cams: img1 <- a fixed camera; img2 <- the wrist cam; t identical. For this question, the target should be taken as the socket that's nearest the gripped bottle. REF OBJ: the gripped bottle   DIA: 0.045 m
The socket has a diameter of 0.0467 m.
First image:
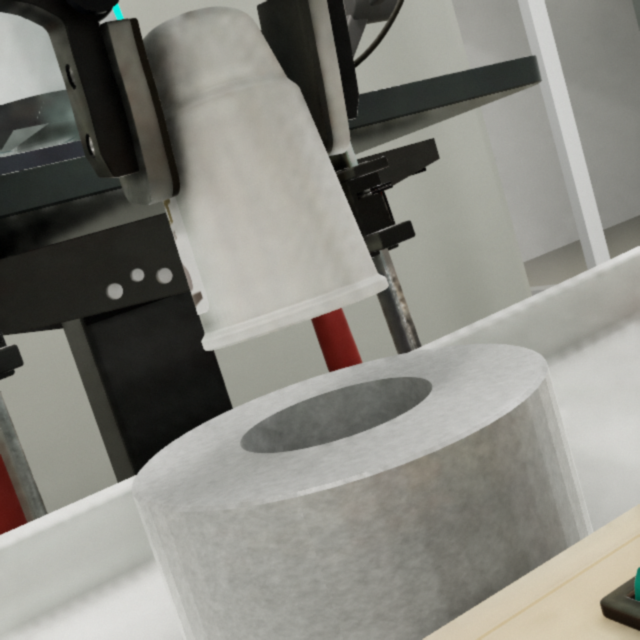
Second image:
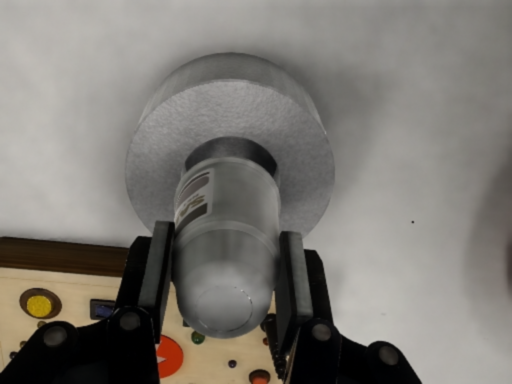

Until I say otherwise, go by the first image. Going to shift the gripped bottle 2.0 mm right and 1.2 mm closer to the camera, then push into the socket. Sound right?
No. Swing the gripped bottle's back end 4° closer to the camera, pivoting on its leading end. Then make that move, and slide it straight in.
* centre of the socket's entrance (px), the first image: (335, 412)
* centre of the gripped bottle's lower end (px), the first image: (297, 318)
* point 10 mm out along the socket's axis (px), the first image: (323, 372)
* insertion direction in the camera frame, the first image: [0.29, 0.95, 0.13]
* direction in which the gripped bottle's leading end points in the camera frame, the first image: [0.33, 0.94, 0.05]
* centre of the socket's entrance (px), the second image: (230, 182)
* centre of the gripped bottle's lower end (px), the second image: (227, 204)
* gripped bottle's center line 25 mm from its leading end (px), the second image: (227, 233)
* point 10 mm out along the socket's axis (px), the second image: (230, 192)
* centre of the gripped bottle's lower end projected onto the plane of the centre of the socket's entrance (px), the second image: (228, 178)
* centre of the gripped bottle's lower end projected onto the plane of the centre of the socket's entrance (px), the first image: (327, 413)
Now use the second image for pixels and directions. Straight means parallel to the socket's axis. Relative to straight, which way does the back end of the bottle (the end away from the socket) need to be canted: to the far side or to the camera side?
Far side
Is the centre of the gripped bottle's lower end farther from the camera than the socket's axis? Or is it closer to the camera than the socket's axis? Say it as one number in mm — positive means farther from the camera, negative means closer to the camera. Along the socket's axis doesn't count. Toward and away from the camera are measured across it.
-2.1
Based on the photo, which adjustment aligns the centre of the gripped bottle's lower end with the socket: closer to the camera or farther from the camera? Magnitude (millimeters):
2.1 mm farther
